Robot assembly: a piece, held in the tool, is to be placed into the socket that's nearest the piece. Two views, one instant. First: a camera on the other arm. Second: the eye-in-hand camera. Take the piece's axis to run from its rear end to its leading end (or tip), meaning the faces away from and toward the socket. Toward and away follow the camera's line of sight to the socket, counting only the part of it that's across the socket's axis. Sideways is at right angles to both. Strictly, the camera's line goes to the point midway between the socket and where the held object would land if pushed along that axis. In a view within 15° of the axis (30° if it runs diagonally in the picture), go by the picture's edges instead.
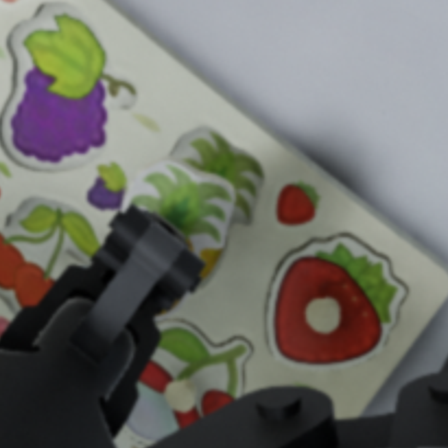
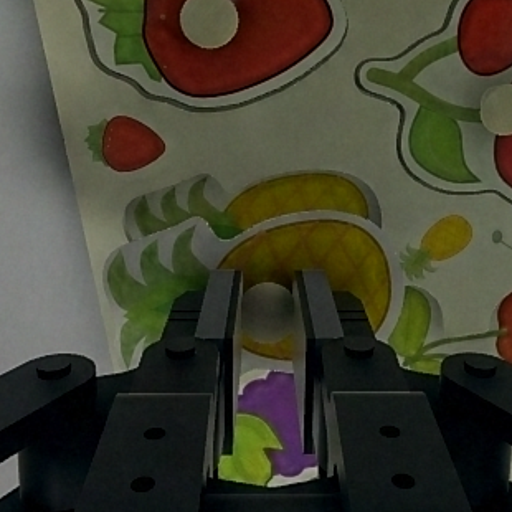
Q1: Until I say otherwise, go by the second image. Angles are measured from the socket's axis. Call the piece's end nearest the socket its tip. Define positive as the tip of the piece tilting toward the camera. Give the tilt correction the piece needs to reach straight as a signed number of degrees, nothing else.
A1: 23

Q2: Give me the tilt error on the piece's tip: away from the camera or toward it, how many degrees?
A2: Away from the camera, 23°

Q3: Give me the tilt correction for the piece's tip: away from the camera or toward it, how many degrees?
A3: Toward the camera, 23°

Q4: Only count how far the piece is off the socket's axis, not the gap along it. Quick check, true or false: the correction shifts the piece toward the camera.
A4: False
